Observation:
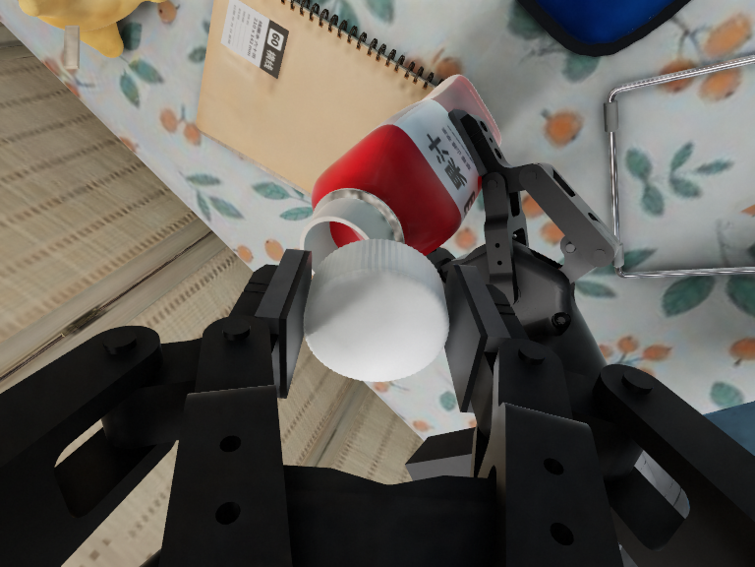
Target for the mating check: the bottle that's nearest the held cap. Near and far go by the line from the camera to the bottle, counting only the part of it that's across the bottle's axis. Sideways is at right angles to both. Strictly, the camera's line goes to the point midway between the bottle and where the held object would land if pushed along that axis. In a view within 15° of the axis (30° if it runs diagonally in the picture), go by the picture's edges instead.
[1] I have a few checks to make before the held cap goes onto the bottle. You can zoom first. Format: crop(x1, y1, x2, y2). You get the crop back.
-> crop(230, 40, 650, 460)
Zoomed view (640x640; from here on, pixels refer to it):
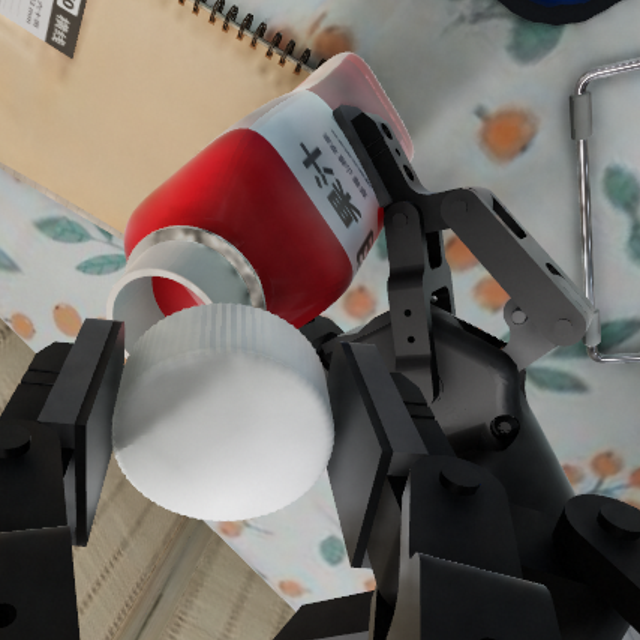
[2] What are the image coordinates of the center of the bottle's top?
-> [164, 331]
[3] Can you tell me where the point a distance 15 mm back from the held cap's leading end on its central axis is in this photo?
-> [222, 441]
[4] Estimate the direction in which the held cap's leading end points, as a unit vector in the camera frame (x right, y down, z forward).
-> [0.01, -0.57, 0.82]
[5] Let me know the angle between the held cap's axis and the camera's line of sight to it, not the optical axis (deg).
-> 36 degrees
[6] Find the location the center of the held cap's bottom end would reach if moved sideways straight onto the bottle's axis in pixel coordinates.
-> [116, 386]
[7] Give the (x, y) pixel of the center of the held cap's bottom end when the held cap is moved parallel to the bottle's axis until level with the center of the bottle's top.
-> [261, 332]
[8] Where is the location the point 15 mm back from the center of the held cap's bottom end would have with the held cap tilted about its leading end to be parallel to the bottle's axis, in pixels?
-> [193, 438]
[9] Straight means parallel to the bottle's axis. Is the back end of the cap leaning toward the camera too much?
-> Yes
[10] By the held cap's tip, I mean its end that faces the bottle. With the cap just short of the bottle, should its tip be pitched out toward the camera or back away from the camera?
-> Out toward the camera
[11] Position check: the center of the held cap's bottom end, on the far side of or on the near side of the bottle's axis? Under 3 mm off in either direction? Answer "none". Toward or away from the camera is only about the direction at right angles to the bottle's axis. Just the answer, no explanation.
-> near side
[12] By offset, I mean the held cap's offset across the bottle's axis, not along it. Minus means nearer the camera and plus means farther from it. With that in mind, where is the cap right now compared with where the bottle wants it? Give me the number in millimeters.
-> -18 mm
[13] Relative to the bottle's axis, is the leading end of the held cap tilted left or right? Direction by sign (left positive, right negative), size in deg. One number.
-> 17
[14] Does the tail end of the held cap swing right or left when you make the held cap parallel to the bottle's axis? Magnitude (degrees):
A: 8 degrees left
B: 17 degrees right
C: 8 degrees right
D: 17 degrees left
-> D
